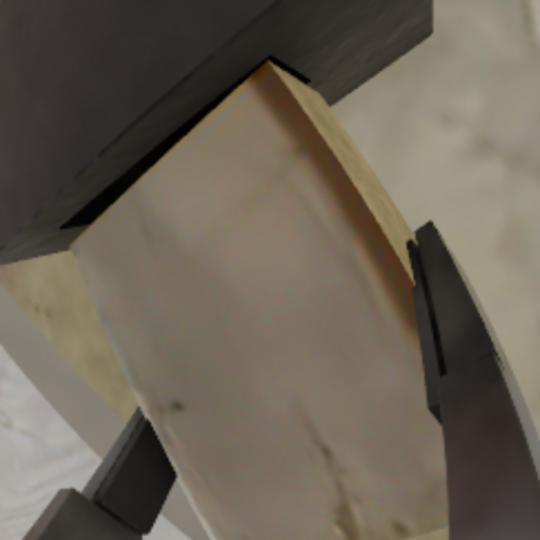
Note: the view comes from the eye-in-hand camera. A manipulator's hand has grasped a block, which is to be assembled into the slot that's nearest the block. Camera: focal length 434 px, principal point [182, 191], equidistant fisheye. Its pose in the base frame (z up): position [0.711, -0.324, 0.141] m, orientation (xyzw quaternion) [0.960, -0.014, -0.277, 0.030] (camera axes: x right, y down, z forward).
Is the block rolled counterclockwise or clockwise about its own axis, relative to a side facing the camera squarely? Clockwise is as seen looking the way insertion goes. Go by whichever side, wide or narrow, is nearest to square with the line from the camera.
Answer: Counterclockwise

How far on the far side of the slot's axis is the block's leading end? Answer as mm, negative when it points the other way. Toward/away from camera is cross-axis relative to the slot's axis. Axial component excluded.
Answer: +0.4

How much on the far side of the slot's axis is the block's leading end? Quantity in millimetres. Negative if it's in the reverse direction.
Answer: +0.4

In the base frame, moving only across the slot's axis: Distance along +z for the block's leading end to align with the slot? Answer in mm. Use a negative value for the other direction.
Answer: +0.4

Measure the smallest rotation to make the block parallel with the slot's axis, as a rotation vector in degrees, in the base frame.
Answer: [6, 4, -3]

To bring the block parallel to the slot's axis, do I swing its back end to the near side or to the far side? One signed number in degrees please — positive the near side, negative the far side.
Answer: -8

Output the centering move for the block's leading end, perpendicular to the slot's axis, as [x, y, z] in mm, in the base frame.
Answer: [0.0, 0.0, 0.4]

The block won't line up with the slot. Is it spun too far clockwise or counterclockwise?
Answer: It's spun 2° too far counterclockwise.

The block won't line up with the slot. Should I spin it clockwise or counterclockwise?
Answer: Spin it 2° clockwise.

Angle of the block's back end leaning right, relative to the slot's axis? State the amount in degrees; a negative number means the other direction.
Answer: 0
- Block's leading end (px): [189, 172]
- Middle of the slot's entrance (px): [179, 156]
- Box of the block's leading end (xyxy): [69, 60, 319, 245]
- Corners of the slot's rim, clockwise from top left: [56, 230], [270, 54], [311, 80], [126, 217]
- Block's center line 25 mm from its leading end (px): [238, 263]
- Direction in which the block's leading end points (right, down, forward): [-0.43, -0.83, 0.36]
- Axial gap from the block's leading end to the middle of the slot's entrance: 4.4 mm
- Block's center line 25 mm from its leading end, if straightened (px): [239, 263]
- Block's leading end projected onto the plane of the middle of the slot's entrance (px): [180, 156]
